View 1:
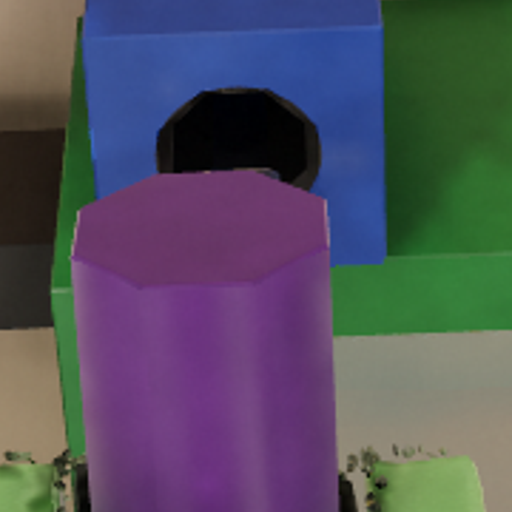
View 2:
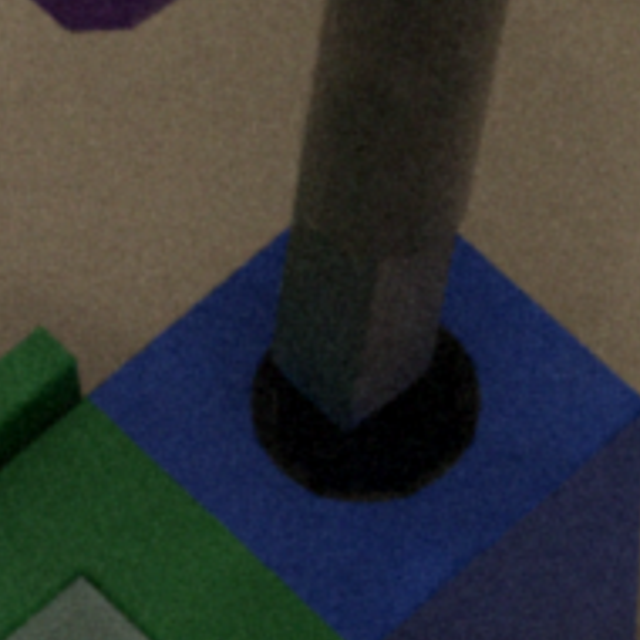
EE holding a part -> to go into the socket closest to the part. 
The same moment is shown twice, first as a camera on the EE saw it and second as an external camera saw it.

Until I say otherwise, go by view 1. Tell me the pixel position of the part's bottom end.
(238, 197)
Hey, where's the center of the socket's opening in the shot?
(238, 156)
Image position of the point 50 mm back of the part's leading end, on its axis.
(233, 492)
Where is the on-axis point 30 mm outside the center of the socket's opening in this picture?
(241, 362)
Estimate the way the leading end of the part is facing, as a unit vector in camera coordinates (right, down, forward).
[0.00, -0.34, 0.94]
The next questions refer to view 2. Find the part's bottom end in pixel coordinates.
(346, 383)
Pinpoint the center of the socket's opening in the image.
(365, 400)
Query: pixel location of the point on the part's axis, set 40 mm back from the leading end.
(412, 8)
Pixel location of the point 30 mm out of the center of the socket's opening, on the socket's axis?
(354, 181)
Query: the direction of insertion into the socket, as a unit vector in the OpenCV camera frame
[0.03, 0.46, 0.89]
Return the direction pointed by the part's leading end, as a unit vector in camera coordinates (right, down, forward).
[-0.10, 0.57, 0.81]
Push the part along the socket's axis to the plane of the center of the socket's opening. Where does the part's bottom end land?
(347, 413)
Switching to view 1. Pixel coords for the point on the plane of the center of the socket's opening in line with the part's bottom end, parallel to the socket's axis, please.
(238, 169)
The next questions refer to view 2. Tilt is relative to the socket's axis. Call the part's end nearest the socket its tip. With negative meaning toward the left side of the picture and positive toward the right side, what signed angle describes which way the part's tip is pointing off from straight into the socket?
-8°
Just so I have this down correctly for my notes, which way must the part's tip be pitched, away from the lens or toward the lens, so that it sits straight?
Away
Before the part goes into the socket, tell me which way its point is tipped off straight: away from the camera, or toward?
Toward
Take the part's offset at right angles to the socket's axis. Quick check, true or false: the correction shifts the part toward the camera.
False
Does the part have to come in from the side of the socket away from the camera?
No
